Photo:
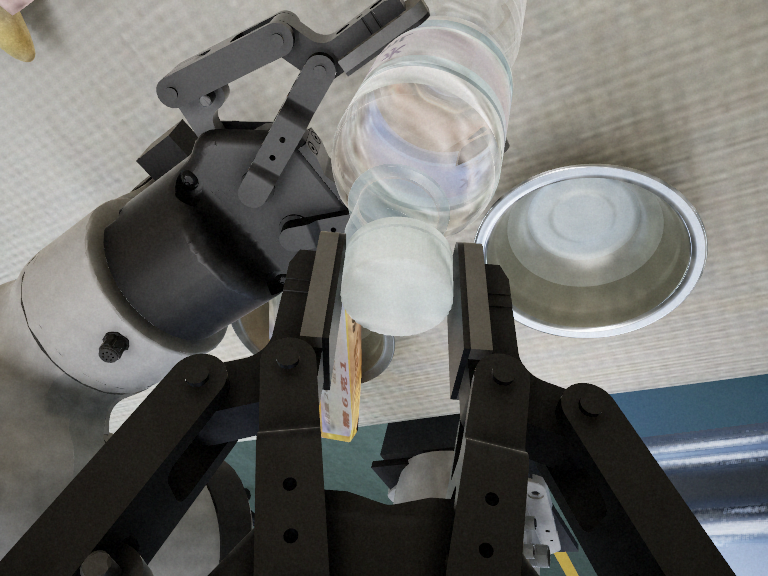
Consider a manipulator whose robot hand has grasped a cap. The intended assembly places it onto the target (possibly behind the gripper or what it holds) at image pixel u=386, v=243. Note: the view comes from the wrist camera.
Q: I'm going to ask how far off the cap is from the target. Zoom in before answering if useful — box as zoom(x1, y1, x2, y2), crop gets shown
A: zoom(330, 160, 510, 340)
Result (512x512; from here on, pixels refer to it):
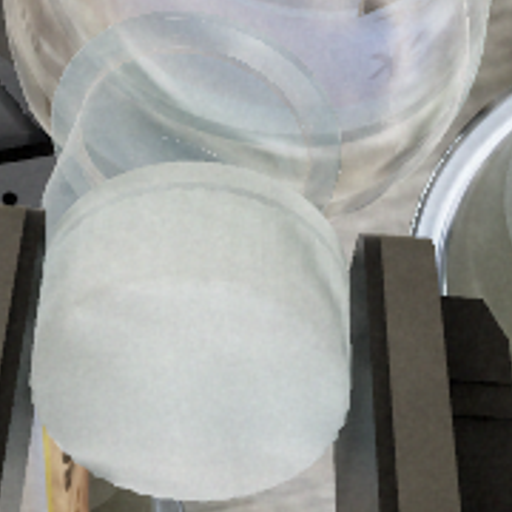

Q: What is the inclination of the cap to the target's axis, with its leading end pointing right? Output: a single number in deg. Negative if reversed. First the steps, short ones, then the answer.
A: Leading end at (194, 283)
10 mm back along its center line: (189, 354)
If it were straight, that would be at (173, 351)
The difference has a component of 16.4 px right
At about 10.54 px/mm, that's 16.4 / 10.54 = 1.6 mm
Its tail end leans asin(1.6 / 10) = 9° that way, so its leading end points left
Answer: -9

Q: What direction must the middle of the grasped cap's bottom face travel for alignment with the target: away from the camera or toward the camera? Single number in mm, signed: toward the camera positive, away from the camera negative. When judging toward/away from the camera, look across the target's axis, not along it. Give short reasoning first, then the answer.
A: Leading end at (194, 283), target at (160, 238)
Gap along the axis ≈ 3.5 mm
Pushed straight on, it lands at (201, 261)
Its miss has a component of 9.0 px away from the camera
Scale that way ≈ 7.57 px/mm
Offset = 9.0 / 7.57 = 1.2 mm
Answer: +1.2

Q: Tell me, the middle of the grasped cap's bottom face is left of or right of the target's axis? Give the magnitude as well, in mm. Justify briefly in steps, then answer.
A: Leading end at (194, 283), target at (160, 238)
Gap along the axis ≈ 3.5 mm
Pushed straight on, it lands at (201, 261)
Its miss has a component of 46.2 px right
Scale that way ≈ 9.98 px/mm
Offset = 46.2 / 9.98 = 4.6 mm
Answer: 4.6 mm right
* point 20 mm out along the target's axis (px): (114, 373)
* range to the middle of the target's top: 17.1 cm
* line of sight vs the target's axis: 41 degrees
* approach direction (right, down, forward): [0.22, -0.67, 0.71]
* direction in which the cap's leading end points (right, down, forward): [0.06, -0.70, 0.71]
